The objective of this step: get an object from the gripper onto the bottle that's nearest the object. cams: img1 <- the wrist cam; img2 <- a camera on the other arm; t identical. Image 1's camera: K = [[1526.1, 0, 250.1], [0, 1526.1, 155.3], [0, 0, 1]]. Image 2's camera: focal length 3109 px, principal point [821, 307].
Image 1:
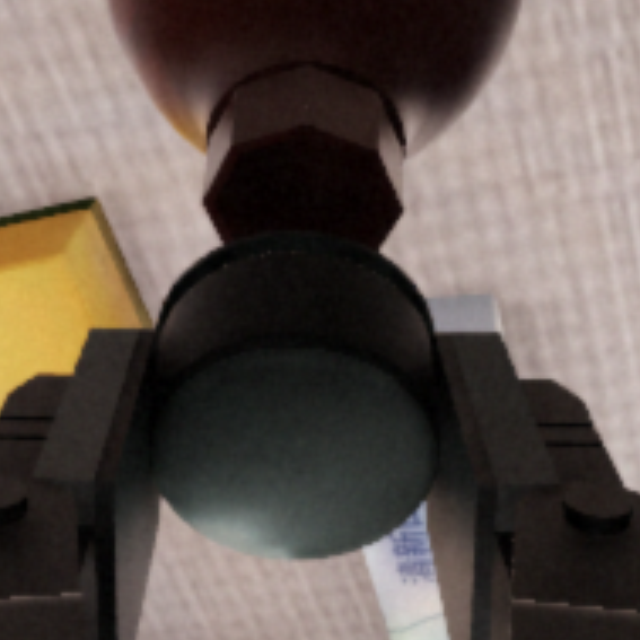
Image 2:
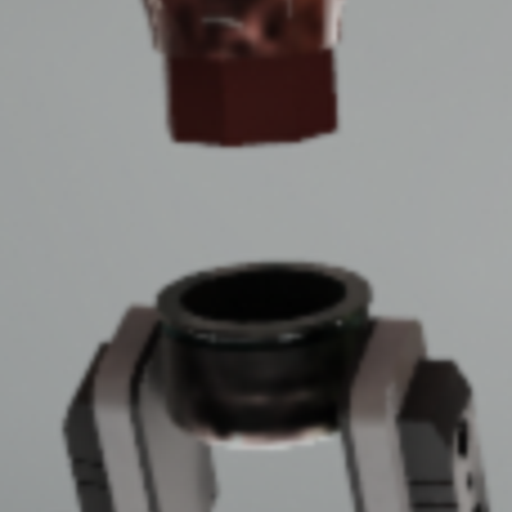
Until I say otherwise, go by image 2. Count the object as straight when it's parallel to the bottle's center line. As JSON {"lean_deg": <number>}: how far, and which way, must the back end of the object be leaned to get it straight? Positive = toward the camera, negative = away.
{"lean_deg": 5}

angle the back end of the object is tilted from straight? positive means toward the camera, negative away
-5°

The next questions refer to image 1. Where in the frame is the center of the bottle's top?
[302, 206]

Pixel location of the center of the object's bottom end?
[294, 345]

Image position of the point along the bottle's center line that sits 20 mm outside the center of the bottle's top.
[296, 321]

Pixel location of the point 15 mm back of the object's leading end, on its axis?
[293, 442]

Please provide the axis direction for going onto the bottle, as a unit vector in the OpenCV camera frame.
[0.05, -0.59, 0.80]

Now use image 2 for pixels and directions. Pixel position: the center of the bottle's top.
[253, 130]

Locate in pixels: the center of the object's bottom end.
[263, 295]

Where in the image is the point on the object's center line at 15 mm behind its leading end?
[270, 395]

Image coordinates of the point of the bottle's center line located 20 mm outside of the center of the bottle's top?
[261, 270]

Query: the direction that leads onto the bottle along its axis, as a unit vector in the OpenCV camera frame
[-0.01, -0.97, -0.26]

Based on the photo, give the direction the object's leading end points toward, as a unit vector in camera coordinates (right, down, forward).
[0.00, -0.94, -0.34]

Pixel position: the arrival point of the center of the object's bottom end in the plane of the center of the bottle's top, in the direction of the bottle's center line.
[253, 130]

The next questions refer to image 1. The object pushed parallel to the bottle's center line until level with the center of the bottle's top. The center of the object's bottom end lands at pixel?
[301, 207]
